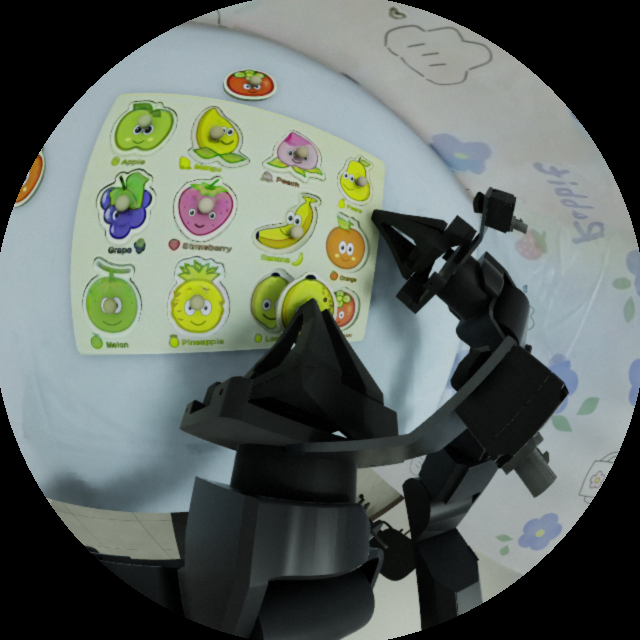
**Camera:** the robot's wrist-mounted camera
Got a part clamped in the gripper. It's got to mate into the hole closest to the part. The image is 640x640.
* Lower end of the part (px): (306, 310)
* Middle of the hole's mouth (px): (276, 302)
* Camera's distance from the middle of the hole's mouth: 20.0 cm
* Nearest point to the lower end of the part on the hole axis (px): (295, 310)
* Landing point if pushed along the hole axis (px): (286, 302)
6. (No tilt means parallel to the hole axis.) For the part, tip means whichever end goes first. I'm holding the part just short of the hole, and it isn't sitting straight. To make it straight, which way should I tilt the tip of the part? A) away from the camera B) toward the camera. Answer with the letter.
B
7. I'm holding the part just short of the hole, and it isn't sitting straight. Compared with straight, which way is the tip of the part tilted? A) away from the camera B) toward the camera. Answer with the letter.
A
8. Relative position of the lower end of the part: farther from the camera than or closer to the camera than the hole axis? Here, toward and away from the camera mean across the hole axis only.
Farther
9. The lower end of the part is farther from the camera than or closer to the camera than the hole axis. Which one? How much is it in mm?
9 mm farther
